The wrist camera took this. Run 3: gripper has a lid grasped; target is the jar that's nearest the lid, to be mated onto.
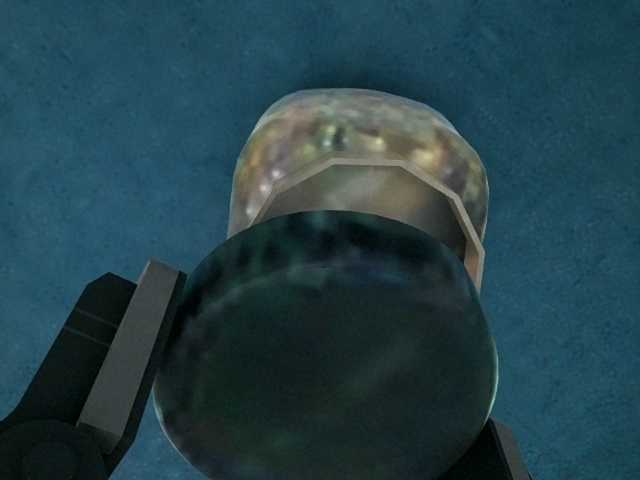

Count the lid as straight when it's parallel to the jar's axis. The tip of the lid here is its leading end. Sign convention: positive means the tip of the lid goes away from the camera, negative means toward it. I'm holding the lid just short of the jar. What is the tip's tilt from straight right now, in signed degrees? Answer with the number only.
-14
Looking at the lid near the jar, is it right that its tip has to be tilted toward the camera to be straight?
No
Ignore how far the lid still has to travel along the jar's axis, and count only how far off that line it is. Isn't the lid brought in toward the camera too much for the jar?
No
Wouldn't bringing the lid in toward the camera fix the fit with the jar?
Yes
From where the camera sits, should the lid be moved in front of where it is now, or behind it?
in front
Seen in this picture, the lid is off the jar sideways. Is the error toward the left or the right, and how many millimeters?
Toward the left, 9.5 mm
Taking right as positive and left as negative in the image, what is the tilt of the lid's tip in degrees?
2°
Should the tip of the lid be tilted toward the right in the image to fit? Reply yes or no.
no
